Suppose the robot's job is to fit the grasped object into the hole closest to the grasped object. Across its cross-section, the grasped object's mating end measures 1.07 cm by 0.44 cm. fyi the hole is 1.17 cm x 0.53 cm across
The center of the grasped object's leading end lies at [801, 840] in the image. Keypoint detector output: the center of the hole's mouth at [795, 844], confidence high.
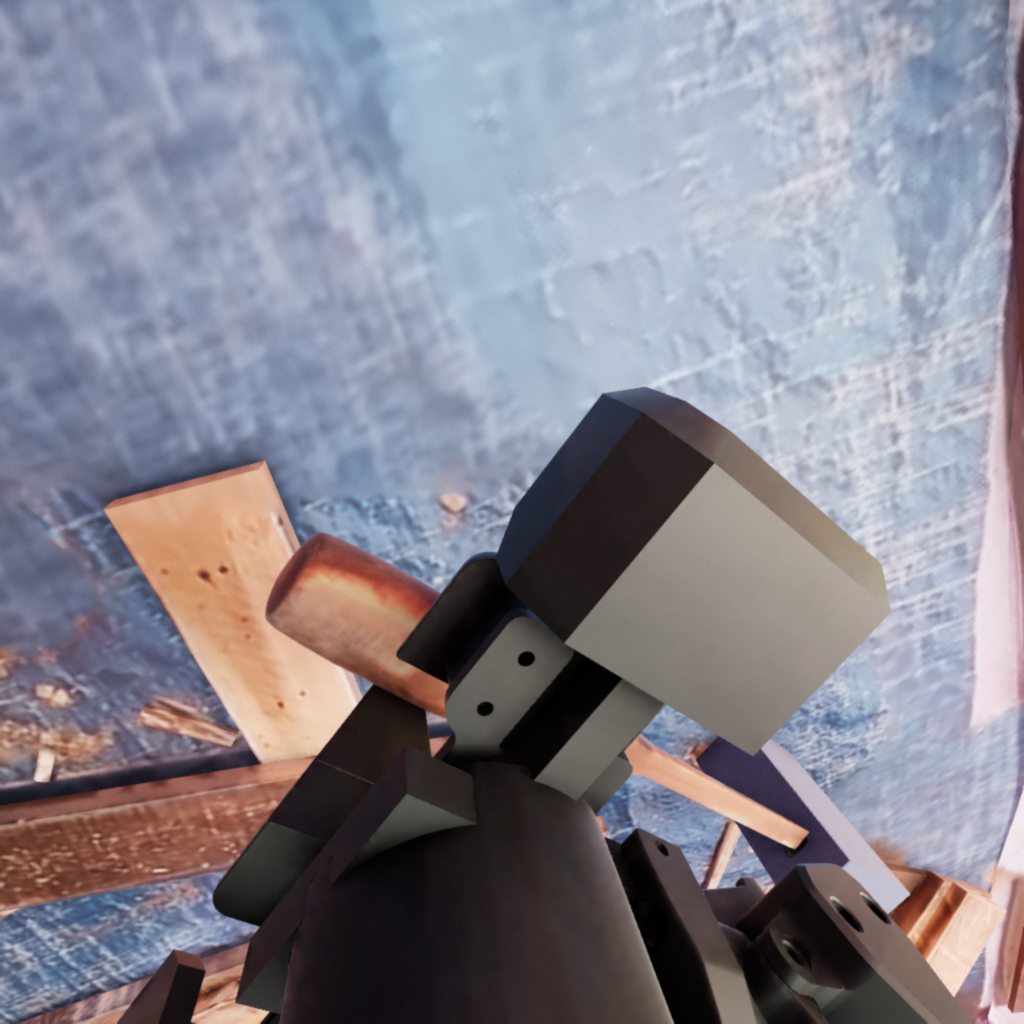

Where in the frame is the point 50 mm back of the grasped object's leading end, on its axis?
[732, 802]

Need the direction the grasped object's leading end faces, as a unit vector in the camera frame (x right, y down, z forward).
[0.77, 0.53, 0.37]

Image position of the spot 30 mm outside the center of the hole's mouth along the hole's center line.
[756, 823]

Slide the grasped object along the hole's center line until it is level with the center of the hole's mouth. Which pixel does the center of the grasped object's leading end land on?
[810, 845]

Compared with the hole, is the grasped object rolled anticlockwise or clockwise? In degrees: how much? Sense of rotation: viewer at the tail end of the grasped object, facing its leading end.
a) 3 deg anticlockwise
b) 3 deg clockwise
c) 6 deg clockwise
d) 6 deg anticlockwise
d

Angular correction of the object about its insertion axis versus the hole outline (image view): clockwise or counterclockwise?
clockwise

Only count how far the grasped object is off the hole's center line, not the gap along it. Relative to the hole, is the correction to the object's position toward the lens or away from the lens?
Away from the lens

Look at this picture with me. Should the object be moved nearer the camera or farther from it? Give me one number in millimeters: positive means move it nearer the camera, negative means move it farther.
-6.2 mm

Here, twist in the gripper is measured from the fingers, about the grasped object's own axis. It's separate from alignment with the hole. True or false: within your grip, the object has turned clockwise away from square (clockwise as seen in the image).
False

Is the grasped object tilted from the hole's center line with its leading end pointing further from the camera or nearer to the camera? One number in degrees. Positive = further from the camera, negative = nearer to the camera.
-1

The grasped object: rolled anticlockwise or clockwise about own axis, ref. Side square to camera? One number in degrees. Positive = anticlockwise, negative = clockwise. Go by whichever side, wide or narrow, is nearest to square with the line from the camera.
-21
